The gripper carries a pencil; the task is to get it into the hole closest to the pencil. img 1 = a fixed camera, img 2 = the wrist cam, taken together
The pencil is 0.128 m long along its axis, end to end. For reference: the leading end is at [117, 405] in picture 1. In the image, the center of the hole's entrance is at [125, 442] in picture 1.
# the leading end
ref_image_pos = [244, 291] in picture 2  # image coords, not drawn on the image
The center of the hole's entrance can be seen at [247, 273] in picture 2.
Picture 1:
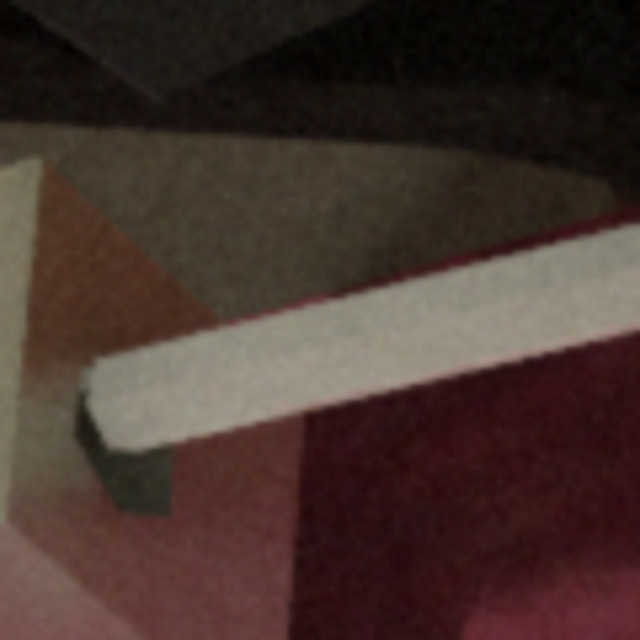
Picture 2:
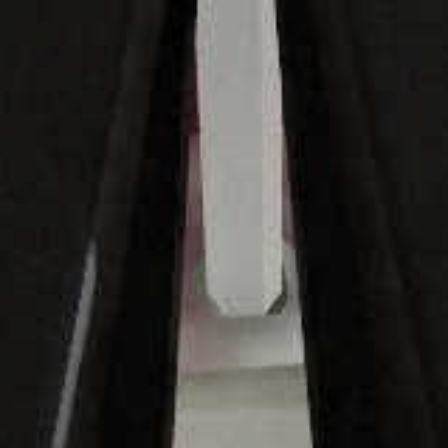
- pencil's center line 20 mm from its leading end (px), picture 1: [397, 336]
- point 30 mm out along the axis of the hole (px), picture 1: [550, 286]
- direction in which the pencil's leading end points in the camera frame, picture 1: [-0.79, 0.20, 0.57]
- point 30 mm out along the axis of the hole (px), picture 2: [196, 50]
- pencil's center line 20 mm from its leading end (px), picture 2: [241, 144]
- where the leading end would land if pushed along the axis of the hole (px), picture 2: [247, 302]
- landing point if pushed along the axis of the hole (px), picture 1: [94, 413]
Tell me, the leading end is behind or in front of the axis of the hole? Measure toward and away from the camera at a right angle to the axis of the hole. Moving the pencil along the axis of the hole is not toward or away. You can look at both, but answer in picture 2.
in front
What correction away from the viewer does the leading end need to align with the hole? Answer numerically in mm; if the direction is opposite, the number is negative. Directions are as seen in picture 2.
3
